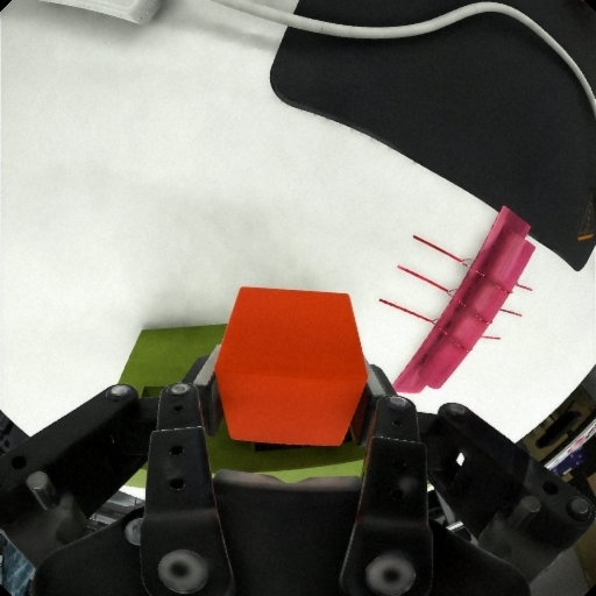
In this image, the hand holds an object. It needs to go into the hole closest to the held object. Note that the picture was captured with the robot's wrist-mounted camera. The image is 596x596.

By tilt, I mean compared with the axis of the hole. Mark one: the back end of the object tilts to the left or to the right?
right
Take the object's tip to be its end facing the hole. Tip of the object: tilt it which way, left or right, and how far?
6° to the right
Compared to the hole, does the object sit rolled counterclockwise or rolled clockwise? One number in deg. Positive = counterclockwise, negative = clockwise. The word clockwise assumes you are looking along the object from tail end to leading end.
-7
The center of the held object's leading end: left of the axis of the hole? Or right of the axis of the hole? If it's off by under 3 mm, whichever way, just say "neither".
left
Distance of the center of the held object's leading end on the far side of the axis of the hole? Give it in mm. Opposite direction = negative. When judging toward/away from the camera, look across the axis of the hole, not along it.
-3
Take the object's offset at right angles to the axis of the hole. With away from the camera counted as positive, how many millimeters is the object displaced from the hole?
-3 mm
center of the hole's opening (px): (299, 404)
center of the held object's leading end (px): (287, 400)
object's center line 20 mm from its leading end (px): (289, 375)
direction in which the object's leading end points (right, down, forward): [-0.07, 0.83, 0.56]
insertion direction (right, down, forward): [0.03, 0.84, 0.55]
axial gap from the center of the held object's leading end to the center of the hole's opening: 7 mm
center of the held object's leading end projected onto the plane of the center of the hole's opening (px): (288, 409)
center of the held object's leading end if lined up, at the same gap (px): (299, 396)
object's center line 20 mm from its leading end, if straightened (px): (285, 374)
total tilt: 6°
